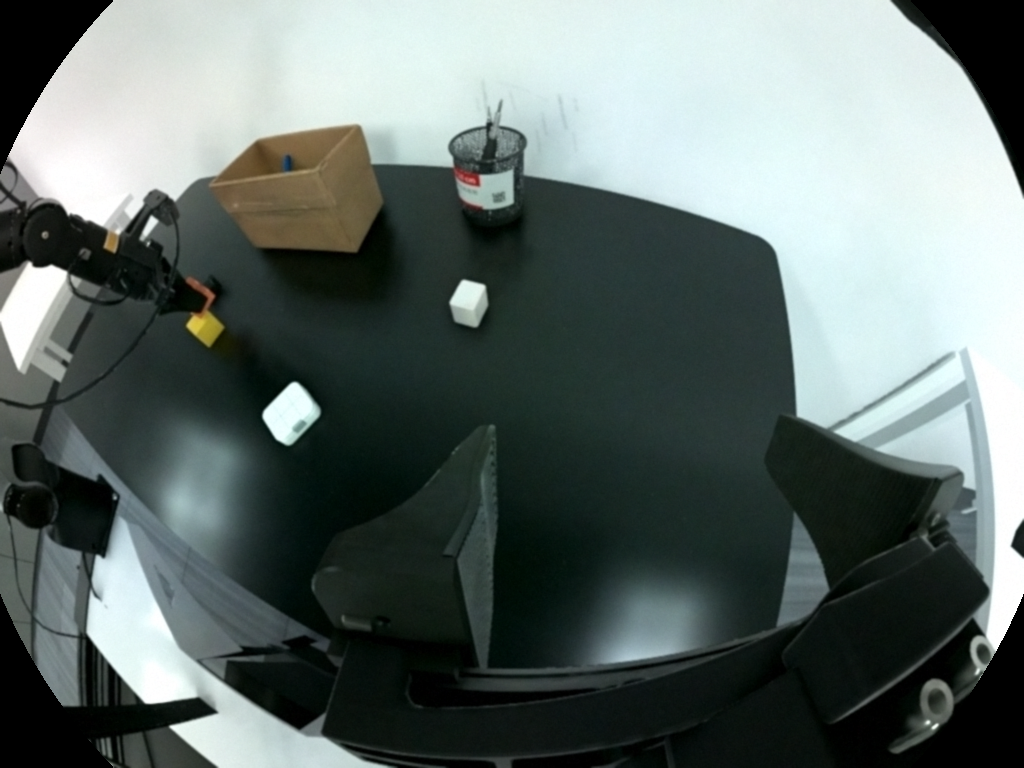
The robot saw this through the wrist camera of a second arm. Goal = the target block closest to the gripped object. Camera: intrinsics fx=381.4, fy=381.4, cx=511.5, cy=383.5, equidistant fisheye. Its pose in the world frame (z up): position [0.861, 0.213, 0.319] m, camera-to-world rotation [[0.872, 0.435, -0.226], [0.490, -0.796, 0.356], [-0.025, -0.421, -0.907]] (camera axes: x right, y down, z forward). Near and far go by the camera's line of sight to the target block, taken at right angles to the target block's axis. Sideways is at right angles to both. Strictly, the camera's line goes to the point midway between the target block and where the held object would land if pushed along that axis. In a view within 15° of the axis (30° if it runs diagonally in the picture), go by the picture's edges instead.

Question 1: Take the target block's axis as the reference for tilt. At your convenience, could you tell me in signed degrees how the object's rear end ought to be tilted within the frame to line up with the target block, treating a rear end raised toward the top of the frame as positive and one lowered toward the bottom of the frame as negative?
+11°
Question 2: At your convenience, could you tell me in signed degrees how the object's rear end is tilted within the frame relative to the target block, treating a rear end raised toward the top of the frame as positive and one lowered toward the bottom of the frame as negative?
-11°
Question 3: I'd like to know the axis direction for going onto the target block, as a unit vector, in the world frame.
[0.00, 0.00, -1.00]
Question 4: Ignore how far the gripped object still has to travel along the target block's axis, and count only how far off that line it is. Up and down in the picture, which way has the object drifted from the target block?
Up
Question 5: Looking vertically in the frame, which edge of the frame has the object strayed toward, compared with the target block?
The top edge
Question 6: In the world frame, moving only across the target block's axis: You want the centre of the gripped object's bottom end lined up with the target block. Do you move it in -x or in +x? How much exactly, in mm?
Unclear from this view: probably between 5 mm -x and 7 mm +x. I'd look again from closer, or from another side.
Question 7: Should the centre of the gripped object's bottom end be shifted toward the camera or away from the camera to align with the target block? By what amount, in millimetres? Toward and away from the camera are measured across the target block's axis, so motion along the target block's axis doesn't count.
Can't tell exactly from this view: probably between 3 mm toward and 9 mm away. A closer look or another angle would help.
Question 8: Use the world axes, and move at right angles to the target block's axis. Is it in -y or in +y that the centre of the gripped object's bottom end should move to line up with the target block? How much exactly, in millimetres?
-y, 20 mm
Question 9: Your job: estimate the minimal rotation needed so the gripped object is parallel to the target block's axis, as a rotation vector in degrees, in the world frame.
[-11, -1, 0]
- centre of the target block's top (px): (198, 319)
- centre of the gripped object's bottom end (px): (203, 303)
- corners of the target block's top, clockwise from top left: (201, 305), (211, 313), (195, 335), (185, 325)
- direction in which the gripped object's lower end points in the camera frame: [0.10, 0.26, 0.96]
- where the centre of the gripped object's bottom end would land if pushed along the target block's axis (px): (208, 308)
